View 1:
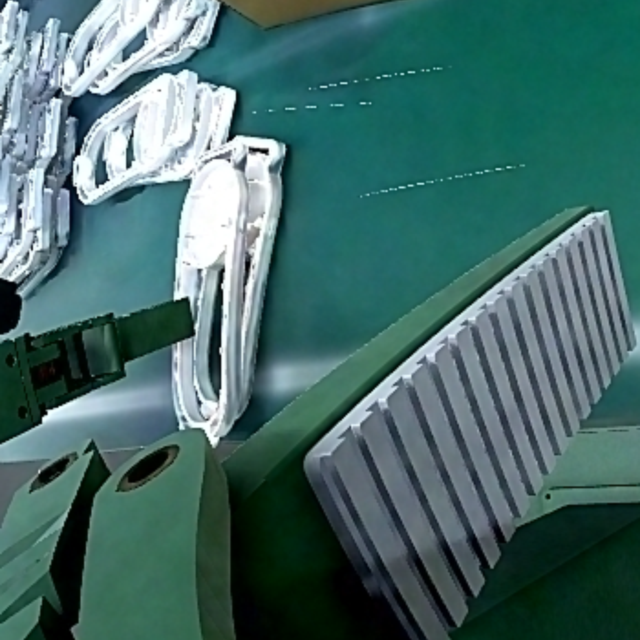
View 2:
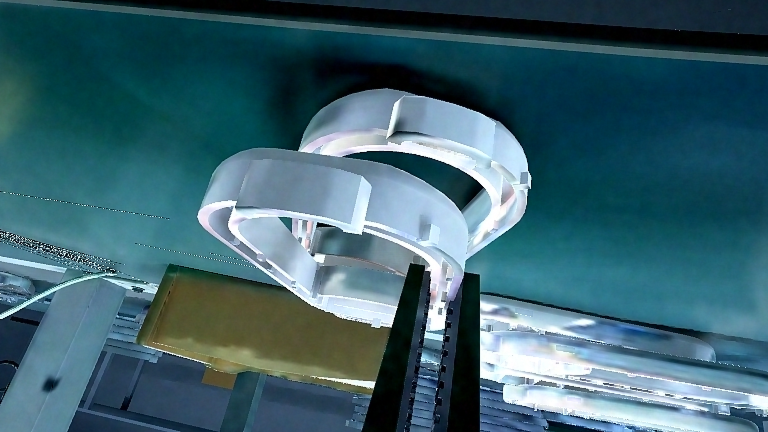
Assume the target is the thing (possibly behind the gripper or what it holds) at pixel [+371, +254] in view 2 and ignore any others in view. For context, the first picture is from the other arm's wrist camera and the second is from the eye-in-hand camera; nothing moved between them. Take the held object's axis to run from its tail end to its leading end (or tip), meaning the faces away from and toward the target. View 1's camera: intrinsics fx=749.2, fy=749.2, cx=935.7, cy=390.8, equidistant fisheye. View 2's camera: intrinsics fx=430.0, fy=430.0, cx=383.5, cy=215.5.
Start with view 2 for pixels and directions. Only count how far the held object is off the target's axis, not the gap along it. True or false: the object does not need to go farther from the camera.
False
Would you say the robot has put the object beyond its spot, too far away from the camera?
No
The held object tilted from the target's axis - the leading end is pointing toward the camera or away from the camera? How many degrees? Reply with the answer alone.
Toward, 3.6 deg
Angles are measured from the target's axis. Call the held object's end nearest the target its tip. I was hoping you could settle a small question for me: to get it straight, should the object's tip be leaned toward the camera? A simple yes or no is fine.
No
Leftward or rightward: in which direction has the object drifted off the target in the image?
Leftward
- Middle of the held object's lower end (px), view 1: [216, 297]
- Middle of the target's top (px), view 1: [224, 278]
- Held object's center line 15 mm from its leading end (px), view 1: [198, 295]
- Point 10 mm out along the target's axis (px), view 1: [212, 277]
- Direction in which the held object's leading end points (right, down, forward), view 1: [-0.02, 0.01, 1.00]
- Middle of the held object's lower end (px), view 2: [367, 258]
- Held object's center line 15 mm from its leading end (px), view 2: [359, 299]
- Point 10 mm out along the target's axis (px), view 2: [365, 278]
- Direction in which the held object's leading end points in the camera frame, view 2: [0.19, -0.92, 0.34]
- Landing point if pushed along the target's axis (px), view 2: [370, 244]
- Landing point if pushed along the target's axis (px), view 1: [223, 298]
